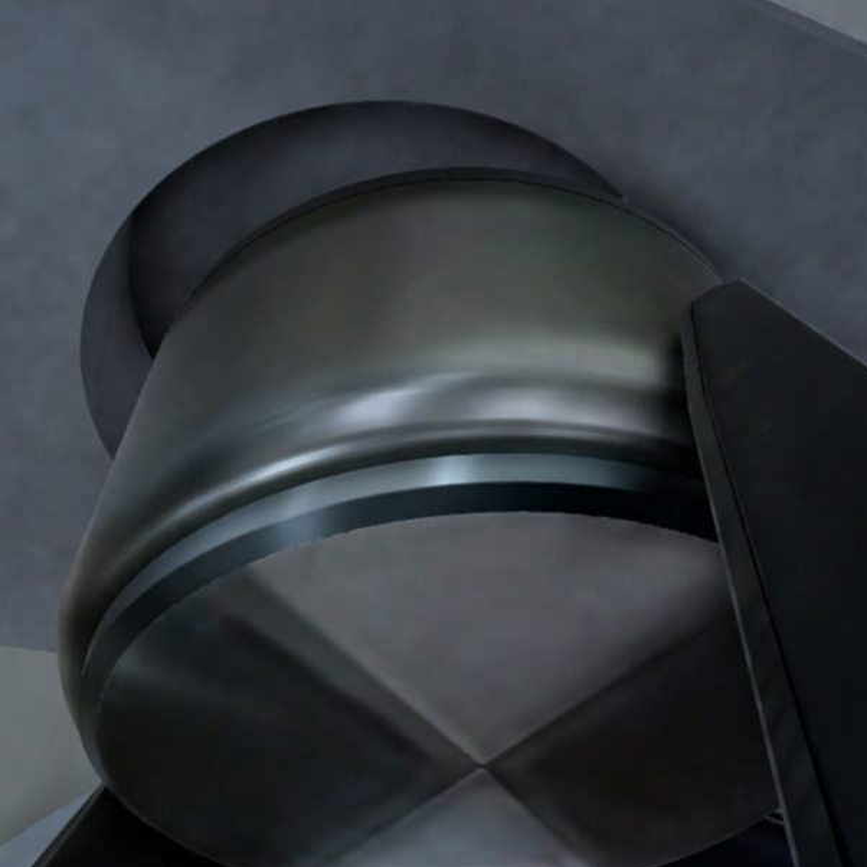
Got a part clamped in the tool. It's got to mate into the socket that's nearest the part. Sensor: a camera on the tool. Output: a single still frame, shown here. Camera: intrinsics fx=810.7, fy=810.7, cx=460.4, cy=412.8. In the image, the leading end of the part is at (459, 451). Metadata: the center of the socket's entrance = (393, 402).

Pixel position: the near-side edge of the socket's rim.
(357, 101)
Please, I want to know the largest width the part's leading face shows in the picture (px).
612
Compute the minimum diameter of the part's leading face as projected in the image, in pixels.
459
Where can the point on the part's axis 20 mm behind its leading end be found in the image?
(469, 588)
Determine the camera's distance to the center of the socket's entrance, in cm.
9.9 cm
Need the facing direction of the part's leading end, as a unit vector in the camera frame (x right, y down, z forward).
[-0.05, -0.65, 0.76]
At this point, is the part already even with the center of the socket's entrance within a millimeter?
no
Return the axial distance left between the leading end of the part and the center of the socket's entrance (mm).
6.4
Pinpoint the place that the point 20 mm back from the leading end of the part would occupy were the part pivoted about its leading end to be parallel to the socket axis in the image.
(477, 581)
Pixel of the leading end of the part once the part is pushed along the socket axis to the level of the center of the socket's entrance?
(455, 418)
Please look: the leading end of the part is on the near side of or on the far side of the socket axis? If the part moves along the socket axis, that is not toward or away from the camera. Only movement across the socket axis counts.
far side
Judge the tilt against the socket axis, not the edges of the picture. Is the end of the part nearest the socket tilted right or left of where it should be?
right
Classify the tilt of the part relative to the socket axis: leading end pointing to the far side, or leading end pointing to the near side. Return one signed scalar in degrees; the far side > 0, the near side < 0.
-3
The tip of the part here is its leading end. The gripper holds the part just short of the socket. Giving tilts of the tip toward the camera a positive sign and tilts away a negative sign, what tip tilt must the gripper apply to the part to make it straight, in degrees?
-3°
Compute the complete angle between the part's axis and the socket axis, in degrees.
4
